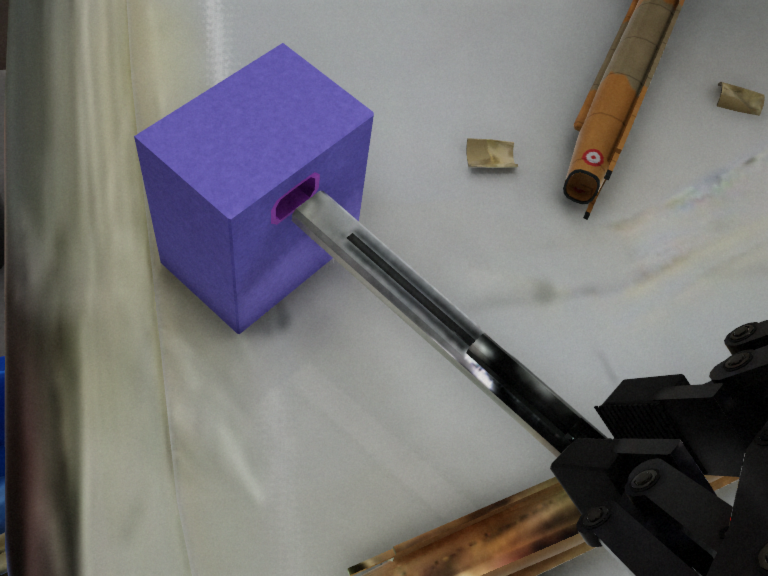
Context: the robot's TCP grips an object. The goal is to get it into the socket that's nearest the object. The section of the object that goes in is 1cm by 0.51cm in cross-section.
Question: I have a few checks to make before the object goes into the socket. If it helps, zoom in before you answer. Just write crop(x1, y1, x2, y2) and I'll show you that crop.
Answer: crop(270, 130, 450, 310)
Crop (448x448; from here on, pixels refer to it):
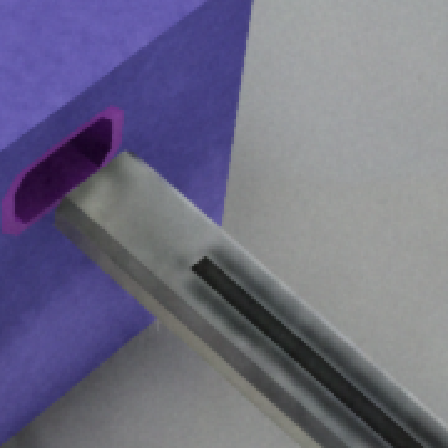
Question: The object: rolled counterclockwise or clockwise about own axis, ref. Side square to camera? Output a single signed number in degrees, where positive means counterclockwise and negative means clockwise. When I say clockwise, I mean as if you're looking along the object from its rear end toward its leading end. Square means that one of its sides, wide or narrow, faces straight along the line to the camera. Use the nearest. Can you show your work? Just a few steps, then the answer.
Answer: Across its leading end, its midline runs from (54, 218) to (131, 159)
Square to the camera, that would run from (57, 229) to (128, 147)
So it's rolled about 29° clockwise
Final answer: -29
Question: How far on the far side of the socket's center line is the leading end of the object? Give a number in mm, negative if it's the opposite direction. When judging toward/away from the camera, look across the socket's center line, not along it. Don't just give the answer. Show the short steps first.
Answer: Leading end at (93, 188), socket at (63, 170)
Gap along the axis ≈ 4.4 mm
Pushed straight in, it lands at (59, 160)
Its miss has a component of 9.4 px to the near side
Scale that way ≈ 4.62 px/mm
Offset = 9.4 / 4.62 = 2.0 mm
Final answer: -2.0
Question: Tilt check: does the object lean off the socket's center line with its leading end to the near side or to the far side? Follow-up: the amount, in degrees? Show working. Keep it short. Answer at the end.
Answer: Leading end at (93, 188)
30 mm back along its center line: (330, 396)
If it were straight, that would be at (332, 388)
The difference has a component of 3.8 px to the far side
At about 3.06 px/mm, that's 3.8 / 3.06 = 1.2 mm
Its rear end leans asin(1.2 / 30) = 2° that way, so its leading end points to the near side
Final answer: Near side, 2°
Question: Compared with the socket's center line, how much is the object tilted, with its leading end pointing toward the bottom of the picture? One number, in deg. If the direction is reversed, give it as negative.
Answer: -1
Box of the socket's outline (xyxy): [14, 118, 113, 222]
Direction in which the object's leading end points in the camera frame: [-0.73, -0.64, 0.25]
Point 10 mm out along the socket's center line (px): (139, 233)
